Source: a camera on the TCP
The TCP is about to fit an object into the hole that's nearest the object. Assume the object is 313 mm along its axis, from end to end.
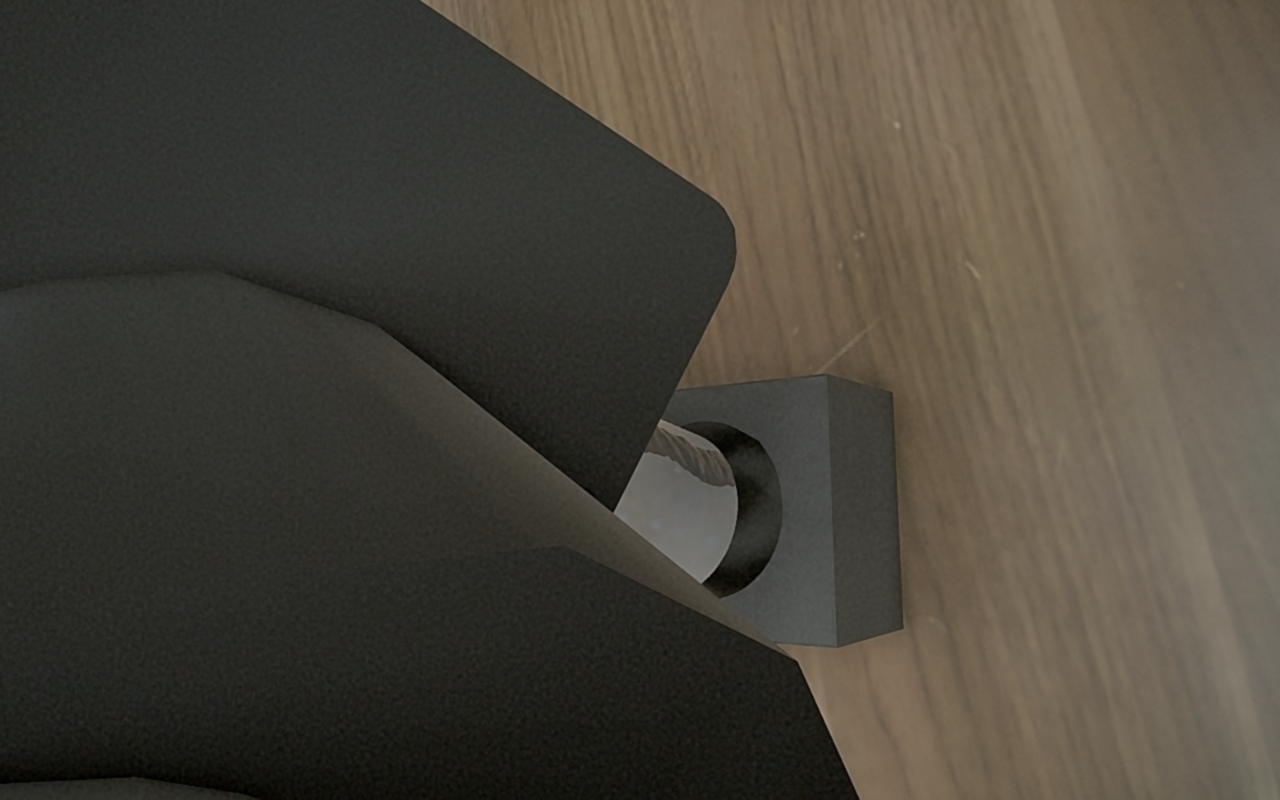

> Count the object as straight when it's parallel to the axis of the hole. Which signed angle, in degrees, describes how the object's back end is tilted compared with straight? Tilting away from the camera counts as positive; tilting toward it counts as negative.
+4°
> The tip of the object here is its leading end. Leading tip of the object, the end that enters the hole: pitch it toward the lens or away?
Away
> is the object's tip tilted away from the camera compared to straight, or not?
no
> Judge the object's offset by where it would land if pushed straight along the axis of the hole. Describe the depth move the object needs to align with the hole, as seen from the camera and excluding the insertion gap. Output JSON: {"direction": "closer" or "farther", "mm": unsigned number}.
{"direction": "closer", "mm": 8.1}
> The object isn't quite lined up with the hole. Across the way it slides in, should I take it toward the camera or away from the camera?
toward
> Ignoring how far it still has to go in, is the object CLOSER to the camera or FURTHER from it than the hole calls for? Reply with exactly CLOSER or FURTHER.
FURTHER
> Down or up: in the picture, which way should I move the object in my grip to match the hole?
up
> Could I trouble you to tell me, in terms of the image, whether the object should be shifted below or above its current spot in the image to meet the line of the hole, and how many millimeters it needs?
Above, 1.5 mm
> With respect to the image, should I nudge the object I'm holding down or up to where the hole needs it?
up
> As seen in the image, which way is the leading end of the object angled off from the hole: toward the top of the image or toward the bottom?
bottom
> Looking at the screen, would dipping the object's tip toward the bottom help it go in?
No
